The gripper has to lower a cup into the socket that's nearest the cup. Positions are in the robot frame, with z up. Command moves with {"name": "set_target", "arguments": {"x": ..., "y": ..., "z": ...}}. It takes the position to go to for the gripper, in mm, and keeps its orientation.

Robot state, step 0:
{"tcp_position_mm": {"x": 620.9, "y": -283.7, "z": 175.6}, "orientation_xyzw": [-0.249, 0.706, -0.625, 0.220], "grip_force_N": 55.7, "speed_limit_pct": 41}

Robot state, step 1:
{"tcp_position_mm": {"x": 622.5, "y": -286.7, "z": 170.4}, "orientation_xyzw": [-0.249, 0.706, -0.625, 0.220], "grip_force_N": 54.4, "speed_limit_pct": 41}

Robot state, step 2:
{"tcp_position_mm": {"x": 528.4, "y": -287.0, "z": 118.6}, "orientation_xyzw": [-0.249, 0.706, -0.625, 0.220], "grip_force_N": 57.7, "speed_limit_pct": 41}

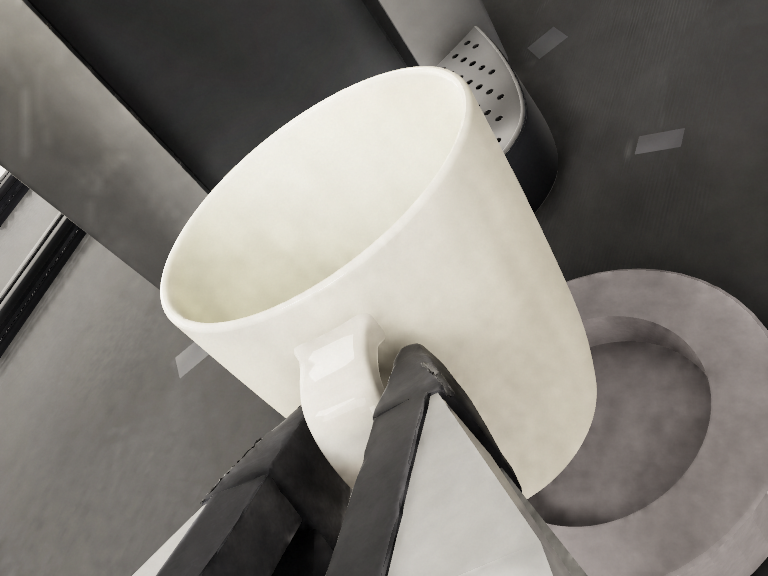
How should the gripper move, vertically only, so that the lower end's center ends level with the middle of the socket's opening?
{"name": "set_target", "arguments": {"x": 528.4, "y": -287.0, "z": 91.2}}

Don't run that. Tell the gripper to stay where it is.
{"name": "set_target", "arguments": {"x": 528.4, "y": -287.0, "z": 118.6}}

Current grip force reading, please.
57.7 N
